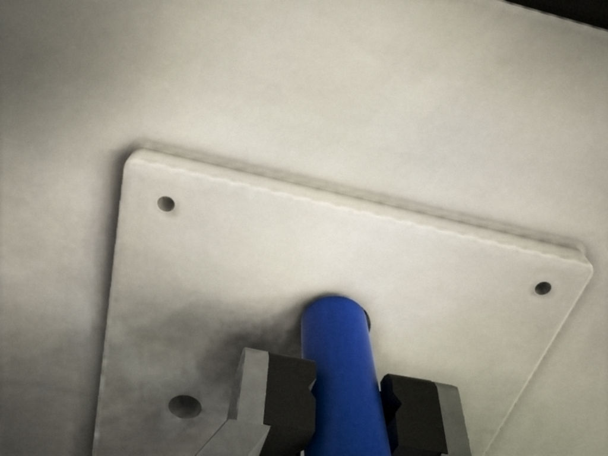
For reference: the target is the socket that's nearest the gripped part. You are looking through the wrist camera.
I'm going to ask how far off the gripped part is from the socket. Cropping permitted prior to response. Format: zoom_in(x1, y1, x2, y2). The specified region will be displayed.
zoom_in(200, 206, 450, 456)
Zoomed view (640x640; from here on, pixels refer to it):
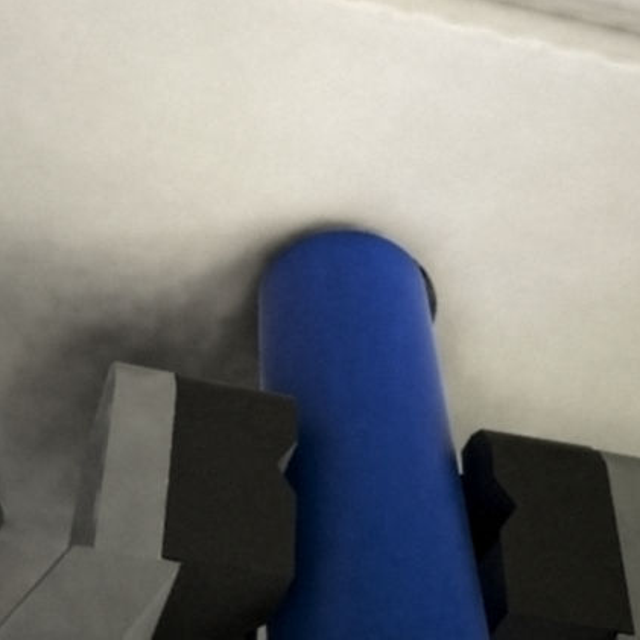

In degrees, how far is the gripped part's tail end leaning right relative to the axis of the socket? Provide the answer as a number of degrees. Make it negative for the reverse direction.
+2

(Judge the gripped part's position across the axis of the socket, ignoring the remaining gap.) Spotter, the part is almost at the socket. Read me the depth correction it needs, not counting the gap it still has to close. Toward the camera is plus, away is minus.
-3.0 mm

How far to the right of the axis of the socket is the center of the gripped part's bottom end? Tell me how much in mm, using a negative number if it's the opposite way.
-0.4

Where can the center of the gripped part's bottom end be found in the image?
[341, 295]

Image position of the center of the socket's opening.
[346, 309]

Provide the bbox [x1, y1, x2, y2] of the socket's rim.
[259, 238, 434, 375]

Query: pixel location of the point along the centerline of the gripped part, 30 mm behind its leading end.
[366, 536]

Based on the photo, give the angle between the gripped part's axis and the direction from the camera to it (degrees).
39 degrees

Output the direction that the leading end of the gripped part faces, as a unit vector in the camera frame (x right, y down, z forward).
[-0.02, -0.49, 0.87]

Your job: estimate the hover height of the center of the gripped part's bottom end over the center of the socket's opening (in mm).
1.6 mm

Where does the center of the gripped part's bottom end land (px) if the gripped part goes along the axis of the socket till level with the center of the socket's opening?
[341, 285]

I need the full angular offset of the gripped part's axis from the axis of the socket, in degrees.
2 degrees
